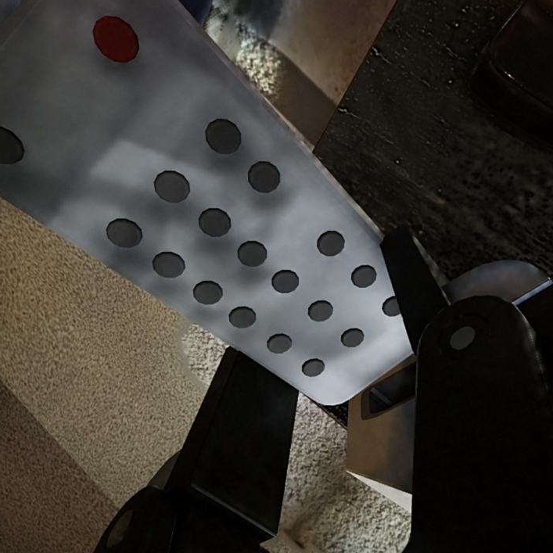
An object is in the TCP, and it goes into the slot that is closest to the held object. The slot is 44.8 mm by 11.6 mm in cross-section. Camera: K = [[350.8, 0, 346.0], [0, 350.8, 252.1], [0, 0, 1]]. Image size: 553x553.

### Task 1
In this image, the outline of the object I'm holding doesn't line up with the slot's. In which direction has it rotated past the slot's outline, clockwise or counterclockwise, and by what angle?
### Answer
Counterclockwise, 11.1°.
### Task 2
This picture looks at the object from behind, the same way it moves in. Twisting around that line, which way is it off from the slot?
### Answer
Counterclockwise.
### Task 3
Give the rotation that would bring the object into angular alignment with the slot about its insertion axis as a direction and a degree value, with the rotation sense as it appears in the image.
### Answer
clockwise 11.1 deg
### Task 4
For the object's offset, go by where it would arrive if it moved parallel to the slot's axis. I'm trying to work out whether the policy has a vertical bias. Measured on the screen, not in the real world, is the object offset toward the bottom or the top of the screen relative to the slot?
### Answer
Bottom
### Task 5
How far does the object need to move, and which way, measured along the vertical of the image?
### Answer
2.5 mm toward the top
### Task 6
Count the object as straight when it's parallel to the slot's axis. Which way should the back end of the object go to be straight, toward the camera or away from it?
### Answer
Away from the camera, by 7.9°.
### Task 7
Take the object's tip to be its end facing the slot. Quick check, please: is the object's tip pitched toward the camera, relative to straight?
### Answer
No
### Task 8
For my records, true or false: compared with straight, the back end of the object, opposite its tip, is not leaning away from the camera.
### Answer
True
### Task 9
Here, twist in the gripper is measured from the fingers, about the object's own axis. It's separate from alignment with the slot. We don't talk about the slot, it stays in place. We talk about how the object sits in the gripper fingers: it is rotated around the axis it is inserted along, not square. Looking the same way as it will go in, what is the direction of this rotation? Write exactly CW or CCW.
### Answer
CCW
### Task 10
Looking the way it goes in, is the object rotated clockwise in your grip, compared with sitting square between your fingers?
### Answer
No
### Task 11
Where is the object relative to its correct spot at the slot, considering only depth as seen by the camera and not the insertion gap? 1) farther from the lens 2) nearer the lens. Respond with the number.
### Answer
2
